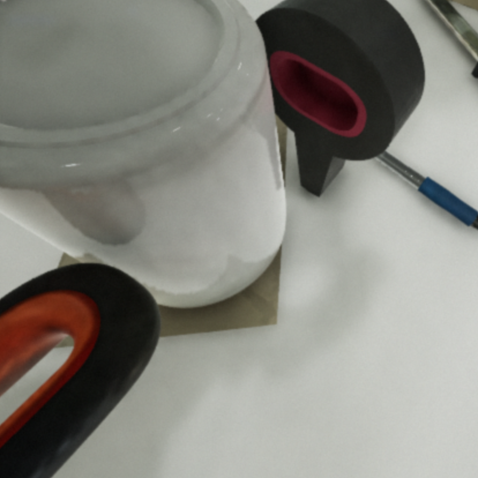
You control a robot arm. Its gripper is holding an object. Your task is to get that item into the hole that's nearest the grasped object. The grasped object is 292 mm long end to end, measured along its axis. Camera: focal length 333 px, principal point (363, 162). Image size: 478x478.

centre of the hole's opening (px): (316, 97)
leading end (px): (134, 278)
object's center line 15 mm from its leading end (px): (83, 330)
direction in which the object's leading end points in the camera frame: [0.48, -0.69, 0.54]
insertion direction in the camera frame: [0.51, -0.67, 0.54]
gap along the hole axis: 87.2 mm
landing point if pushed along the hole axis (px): (316, 100)
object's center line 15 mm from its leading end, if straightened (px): (82, 329)

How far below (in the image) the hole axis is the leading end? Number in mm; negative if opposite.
1.0

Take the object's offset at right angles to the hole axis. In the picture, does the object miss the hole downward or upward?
It misses downward in the picture.

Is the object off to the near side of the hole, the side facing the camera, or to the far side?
far

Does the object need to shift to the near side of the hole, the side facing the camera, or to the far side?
near
